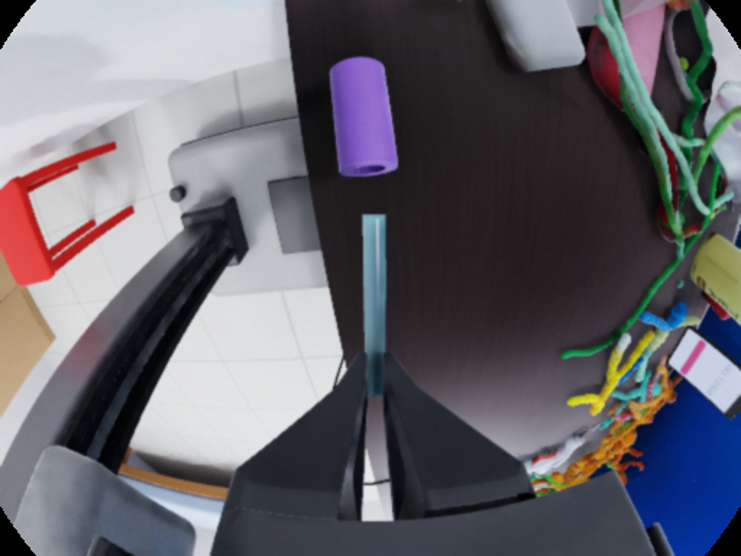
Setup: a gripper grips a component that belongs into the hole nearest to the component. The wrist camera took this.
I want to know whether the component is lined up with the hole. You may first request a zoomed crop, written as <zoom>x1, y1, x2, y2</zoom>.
<zoom>290, 140, 460, 310</zoom>
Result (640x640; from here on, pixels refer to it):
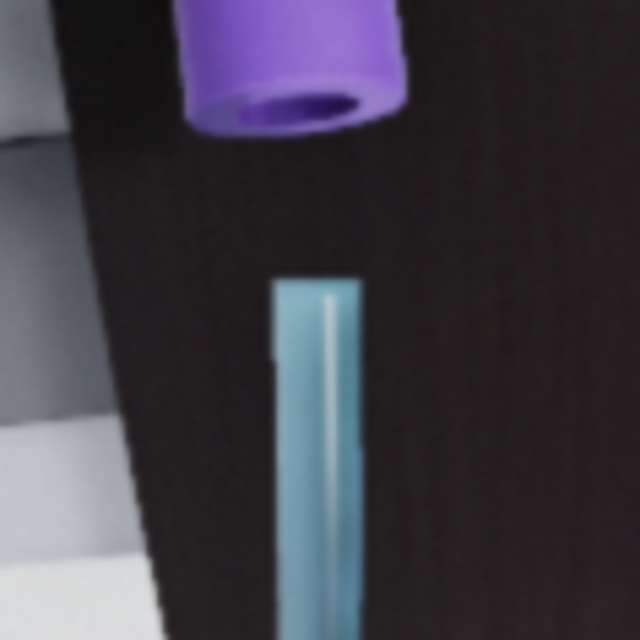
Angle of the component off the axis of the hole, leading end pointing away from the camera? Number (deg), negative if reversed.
-4
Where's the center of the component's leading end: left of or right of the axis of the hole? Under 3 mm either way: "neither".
neither
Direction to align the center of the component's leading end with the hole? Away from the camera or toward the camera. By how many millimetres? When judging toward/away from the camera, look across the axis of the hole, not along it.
0 mm
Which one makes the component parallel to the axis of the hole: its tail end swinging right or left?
Right
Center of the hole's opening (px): [297, 110]
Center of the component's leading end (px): [317, 280]
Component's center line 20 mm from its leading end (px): [319, 500]
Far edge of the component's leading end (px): [317, 281]
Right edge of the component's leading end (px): [359, 280]
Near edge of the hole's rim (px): [295, 95]
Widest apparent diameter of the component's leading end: 84 px
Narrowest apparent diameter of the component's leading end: 1 px
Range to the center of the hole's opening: 10.4 cm
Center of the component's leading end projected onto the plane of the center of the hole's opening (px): [297, 112]
